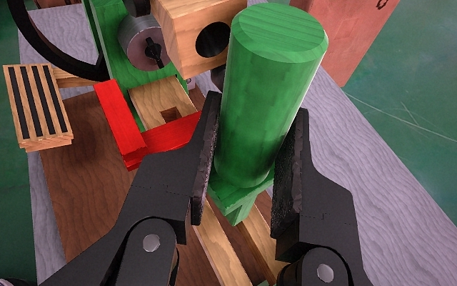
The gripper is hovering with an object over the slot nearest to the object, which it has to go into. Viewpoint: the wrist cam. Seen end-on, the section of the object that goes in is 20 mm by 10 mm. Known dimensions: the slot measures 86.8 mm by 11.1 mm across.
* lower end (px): [229, 206]
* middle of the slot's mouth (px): [223, 208]
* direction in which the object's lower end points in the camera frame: [-0.11, 0.58, 0.81]
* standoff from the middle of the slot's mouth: 3.3 mm
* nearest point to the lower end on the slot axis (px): [223, 206]
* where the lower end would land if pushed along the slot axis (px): [228, 208]
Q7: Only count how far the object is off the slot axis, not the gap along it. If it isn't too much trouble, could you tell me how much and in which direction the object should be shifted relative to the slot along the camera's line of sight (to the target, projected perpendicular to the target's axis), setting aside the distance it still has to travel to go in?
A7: 1.0 mm toward the camera
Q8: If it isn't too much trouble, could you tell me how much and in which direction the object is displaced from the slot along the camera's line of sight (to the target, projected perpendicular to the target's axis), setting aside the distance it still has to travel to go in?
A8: 1.0 mm away from the camera
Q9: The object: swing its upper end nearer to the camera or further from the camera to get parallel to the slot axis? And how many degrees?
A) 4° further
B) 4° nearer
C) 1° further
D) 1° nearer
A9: B
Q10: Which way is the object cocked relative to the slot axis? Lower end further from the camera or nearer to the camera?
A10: nearer
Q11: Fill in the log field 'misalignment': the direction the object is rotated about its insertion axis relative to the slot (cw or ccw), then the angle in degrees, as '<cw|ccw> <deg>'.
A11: ccw 6
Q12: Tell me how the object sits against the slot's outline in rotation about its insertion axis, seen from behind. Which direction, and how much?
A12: Counterclockwise, 6 degrees
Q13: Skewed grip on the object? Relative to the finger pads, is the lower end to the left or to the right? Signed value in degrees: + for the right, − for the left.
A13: 0
